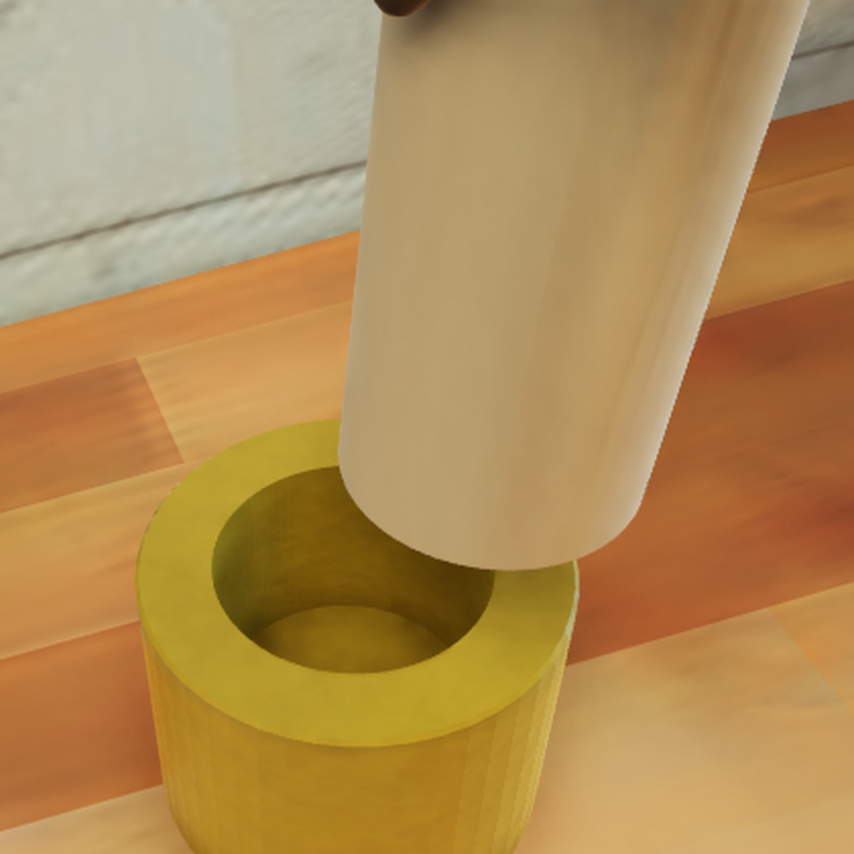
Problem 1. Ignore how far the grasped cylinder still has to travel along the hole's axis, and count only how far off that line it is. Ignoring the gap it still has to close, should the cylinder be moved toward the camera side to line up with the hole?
No
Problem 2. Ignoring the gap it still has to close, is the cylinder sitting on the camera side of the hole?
Yes
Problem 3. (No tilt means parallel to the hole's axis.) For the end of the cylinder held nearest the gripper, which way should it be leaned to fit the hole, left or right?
left
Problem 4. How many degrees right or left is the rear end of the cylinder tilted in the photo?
3° right.
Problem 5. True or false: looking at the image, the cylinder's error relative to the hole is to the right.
True
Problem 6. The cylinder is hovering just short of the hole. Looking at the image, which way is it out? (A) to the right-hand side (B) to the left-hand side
A
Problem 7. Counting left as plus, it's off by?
-13.3 mm
